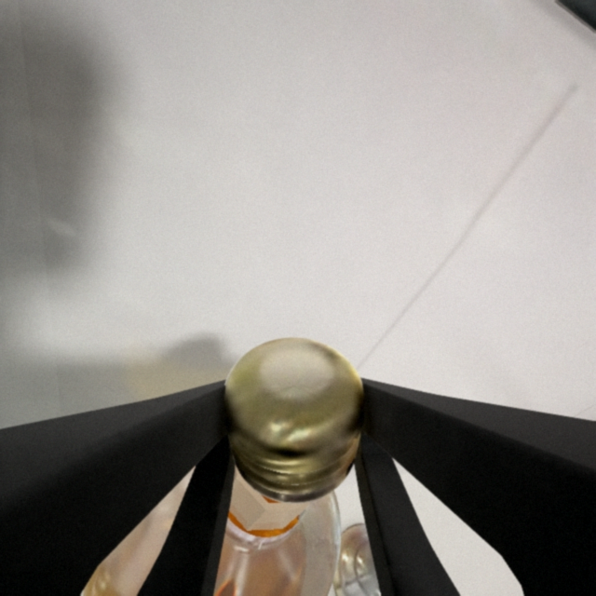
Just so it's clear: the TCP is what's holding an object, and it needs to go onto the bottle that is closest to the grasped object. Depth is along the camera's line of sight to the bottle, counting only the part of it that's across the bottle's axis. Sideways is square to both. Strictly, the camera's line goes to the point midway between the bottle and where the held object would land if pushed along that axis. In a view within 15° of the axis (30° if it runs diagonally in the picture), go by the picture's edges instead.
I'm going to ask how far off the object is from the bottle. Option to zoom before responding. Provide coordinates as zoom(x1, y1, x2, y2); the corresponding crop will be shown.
zoom(190, 340, 420, 570)
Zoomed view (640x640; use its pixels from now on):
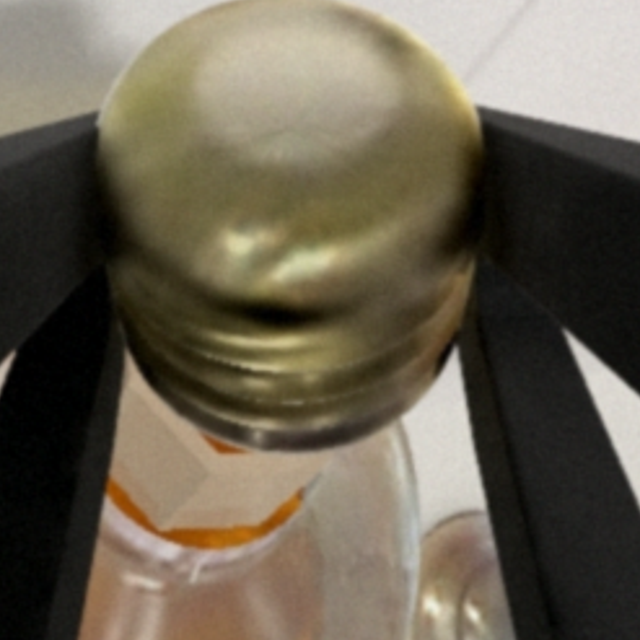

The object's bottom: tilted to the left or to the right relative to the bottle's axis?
right

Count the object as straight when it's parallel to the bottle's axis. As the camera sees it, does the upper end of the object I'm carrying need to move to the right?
Yes

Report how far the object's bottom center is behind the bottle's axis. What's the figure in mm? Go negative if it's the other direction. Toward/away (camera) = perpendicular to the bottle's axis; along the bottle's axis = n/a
2

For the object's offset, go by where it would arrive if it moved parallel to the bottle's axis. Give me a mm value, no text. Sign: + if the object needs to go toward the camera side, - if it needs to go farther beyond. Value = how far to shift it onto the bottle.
2

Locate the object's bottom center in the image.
[290, 263]

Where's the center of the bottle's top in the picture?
[255, 330]

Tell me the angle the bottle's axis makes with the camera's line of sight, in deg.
30°

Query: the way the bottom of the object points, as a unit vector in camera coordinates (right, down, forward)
[-0.03, 0.76, 0.65]

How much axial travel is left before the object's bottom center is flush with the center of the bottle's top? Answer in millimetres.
8 mm

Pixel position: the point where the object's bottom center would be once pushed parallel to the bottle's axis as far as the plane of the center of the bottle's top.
[259, 304]

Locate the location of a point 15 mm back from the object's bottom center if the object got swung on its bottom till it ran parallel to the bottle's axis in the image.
[365, 169]
